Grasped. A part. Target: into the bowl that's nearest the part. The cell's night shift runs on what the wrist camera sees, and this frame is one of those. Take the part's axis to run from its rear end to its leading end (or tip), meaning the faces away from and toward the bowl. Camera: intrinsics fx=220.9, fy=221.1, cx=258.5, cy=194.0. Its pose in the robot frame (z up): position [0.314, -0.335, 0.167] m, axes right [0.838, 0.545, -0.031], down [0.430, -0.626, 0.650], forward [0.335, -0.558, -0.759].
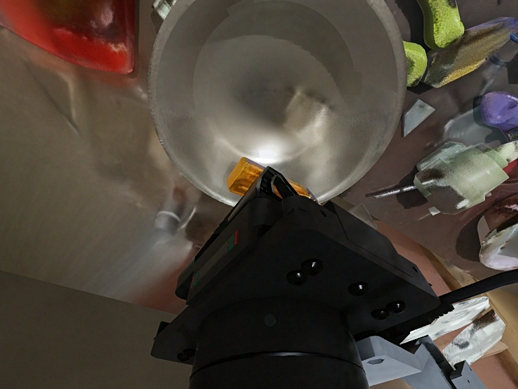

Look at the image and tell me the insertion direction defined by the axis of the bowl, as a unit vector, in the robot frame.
[0.00, 0.00, -1.00]

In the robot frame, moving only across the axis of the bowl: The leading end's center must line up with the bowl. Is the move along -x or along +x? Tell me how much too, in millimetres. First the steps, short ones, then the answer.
Move right ≈ -0.5 mm, along [0.79, 0.62, 0.00]
Move farther from the camera ≈ -45.2 mm, along [0.62, -0.79, 0.00]
x: -0.5 × 0.79 + -45.2 × 0.62 = -28.4 mm
Answer: -x, 28.4 mm

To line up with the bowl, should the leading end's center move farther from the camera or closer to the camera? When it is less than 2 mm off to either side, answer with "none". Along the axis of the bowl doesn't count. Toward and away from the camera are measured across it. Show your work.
Leading end at (277, 188), bowl at (273, 128)
Gap along the axis ≈ 12.4 mm
Pushed straight in, it lands at (276, 179)
Its miss has a component of 51.0 px farther from the camera
Scale that way ≈ 1.13 px/mm
Offset = 51.0 / 1.13 = 45.1 mm
Answer: Closer

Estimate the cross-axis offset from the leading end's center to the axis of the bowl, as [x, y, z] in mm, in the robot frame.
[-28.4, 35.2, 0.0]

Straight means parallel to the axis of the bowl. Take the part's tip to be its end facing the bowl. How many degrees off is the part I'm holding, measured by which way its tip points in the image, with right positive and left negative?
-15°

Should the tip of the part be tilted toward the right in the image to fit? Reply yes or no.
yes

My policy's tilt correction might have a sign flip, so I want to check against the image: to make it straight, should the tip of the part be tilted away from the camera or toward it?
The tip should be tilted away from the camera.

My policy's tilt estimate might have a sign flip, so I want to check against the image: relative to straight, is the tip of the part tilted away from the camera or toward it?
The tip is tilted toward the camera.

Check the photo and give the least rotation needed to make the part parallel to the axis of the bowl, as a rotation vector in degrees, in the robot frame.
[7, -14, 0]
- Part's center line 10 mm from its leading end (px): (281, 196)
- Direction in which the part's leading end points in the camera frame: [-0.23, -0.66, 0.72]
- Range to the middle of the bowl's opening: 16.4 cm
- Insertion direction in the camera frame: [0.03, -0.65, 0.76]
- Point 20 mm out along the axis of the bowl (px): (274, 141)
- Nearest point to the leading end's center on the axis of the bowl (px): (273, 135)
